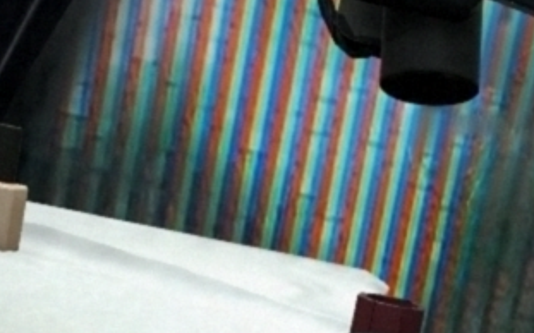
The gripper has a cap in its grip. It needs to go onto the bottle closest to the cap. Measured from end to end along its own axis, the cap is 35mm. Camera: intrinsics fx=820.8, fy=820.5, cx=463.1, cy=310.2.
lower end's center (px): (429, 89)
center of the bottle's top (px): (392, 301)
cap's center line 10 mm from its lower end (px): (432, 32)
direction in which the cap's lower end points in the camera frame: [-0.04, 1.00, -0.08]
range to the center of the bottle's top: 14.5 cm
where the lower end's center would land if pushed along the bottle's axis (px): (384, 300)
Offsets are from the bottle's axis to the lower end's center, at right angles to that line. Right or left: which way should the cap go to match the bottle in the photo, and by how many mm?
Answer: Right, 1 mm
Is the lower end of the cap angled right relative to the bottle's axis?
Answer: yes
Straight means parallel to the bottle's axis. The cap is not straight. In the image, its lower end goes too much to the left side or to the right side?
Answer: right
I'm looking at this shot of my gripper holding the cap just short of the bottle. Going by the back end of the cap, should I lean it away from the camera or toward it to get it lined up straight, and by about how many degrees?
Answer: Toward the camera, 13°
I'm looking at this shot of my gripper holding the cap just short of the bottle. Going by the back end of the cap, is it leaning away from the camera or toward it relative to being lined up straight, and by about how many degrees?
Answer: Away from the camera, 13°
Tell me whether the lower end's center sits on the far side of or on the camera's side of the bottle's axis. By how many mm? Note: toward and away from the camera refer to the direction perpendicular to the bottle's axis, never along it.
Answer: Unclear from this view: somewhere between 7 mm to the camera's side and 3 mm to the far side. A closer look or another angle would help.
